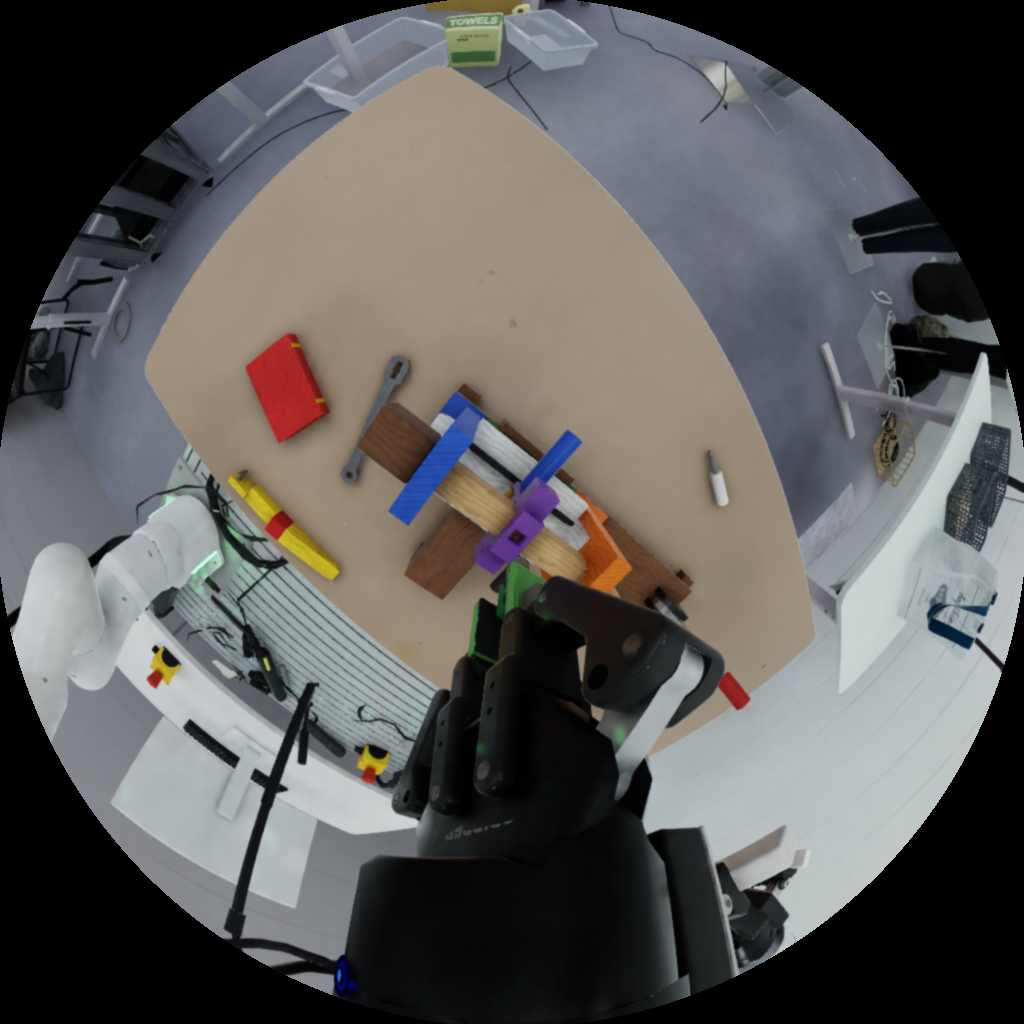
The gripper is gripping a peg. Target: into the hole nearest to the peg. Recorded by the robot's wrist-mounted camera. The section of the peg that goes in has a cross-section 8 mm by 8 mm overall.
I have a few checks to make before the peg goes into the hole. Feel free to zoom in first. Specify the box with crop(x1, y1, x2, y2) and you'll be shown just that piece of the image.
crop(460, 490, 560, 590)
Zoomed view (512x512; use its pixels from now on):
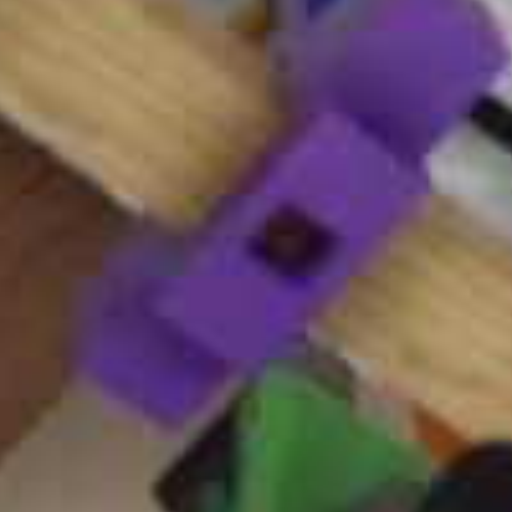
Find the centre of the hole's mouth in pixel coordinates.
[290, 248]
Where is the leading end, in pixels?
[307, 360]
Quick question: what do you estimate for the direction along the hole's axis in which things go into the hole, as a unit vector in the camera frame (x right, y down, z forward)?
[-0.05, -0.36, 0.93]
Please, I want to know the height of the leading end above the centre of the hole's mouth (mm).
30.0 mm
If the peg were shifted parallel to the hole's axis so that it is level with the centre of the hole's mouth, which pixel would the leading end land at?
[290, 246]
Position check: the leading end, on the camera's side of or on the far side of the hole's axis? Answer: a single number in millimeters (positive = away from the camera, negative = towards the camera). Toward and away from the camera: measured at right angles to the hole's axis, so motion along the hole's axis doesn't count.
-0.2
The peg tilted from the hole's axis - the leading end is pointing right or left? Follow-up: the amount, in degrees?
Can't tell exactly from this view: probably between 0.0° and 36.0° right. A closer look or another angle would help.
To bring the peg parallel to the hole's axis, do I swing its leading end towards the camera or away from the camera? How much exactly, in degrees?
Can't tell exactly from this view: probably between 30.0° towards and 9.0° away. I'd look again from closer, or from another side.
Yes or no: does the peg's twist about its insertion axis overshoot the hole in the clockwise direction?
Yes
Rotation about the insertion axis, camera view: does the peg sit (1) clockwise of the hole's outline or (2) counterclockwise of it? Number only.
1
